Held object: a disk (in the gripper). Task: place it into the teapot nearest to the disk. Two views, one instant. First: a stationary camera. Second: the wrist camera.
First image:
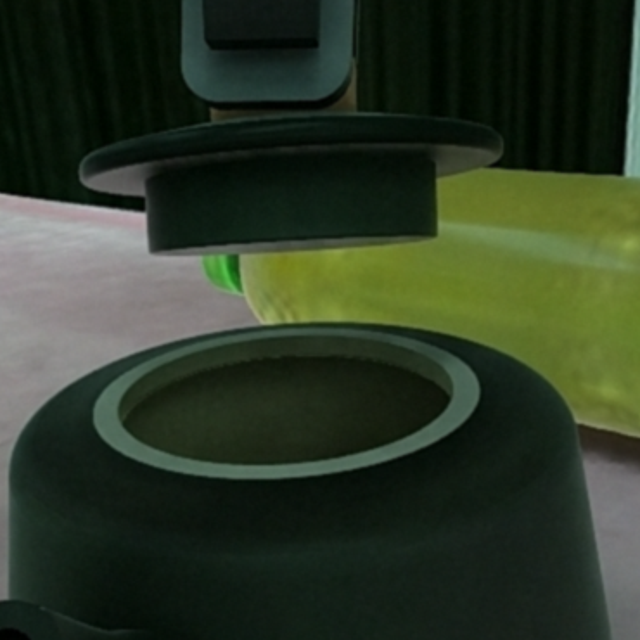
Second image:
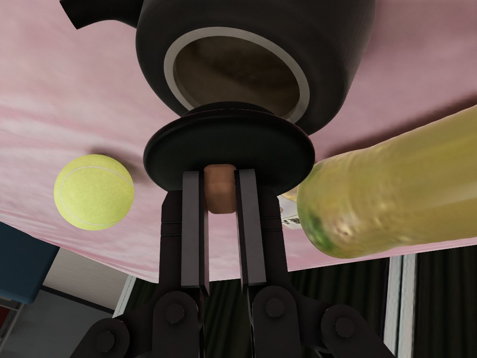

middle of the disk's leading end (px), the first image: (291, 247)
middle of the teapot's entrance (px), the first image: (282, 388)
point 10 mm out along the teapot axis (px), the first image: (277, 326)
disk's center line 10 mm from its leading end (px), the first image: (288, 177)
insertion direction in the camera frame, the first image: [0.09, 0.93, 0.36]
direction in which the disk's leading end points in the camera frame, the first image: [0.05, 0.99, 0.10]
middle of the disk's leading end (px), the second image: (229, 137)
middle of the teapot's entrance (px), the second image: (235, 88)
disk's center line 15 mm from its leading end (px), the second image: (229, 172)
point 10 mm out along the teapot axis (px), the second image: (228, 108)
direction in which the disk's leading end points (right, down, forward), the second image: [-0.03, -0.87, 0.49]
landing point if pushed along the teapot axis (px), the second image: (242, 94)
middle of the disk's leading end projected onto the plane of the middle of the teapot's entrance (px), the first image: (301, 381)

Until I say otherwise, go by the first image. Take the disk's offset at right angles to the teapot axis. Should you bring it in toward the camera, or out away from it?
In toward the camera

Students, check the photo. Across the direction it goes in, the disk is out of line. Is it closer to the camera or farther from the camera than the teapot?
Farther

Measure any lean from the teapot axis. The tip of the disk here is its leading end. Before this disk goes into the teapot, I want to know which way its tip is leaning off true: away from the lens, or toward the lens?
Toward the lens

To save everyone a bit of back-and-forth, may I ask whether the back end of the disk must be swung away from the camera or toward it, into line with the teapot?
Toward

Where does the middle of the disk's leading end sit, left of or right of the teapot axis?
right

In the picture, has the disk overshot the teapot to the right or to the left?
It has overshot to the right.

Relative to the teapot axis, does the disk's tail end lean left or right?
right

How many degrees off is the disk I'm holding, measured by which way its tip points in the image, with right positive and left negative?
-1.5°

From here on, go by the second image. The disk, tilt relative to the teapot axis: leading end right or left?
left

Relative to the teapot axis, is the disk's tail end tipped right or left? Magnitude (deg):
15.4° right
